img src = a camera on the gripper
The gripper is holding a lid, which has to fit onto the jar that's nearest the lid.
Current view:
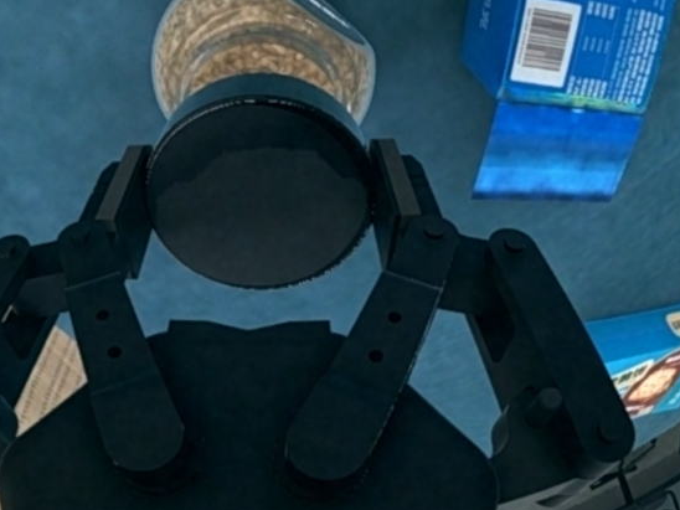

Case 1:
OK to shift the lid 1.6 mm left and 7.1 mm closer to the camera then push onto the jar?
Yes. It's already straight, so go ahead.
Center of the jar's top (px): (260, 120)
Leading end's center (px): (261, 172)
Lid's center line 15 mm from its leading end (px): (260, 200)
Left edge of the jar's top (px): (171, 115)
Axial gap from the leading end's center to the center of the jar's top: 22.4 mm
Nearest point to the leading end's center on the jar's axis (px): (258, 152)
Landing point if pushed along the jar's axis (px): (263, 139)
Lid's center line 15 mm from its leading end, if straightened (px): (260, 200)
